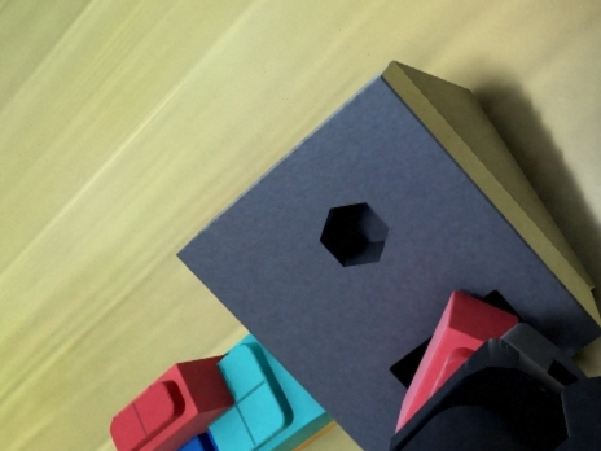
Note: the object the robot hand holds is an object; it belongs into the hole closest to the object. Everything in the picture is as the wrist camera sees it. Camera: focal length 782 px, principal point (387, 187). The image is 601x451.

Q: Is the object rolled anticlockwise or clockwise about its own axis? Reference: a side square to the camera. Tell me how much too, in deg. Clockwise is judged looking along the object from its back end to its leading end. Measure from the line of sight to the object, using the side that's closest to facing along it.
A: clockwise, 16.0°

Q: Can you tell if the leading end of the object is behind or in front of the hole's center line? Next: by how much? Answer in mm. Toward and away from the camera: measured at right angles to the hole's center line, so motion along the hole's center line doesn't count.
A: behind, 0.5 mm

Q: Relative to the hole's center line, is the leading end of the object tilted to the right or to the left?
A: right

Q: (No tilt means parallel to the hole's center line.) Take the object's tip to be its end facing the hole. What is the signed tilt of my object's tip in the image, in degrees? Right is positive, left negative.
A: 2.6°

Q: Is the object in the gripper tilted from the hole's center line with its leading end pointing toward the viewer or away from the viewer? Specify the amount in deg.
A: away, 0.8°

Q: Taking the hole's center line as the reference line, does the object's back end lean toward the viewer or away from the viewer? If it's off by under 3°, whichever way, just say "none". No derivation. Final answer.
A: none

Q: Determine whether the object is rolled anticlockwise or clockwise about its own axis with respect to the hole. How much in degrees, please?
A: anticlockwise, 27.1°

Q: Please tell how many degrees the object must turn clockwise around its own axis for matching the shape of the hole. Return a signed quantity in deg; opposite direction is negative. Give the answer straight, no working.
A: +27.1
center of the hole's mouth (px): (463, 354)
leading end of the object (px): (459, 360)
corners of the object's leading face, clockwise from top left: (454, 289), (518, 316), (463, 428), (402, 402)
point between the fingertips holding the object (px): (491, 395)
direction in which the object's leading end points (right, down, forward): [0.15, -0.26, 0.95]
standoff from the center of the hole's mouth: 2.0 mm
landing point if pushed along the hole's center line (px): (459, 356)
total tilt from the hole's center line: 2.7°
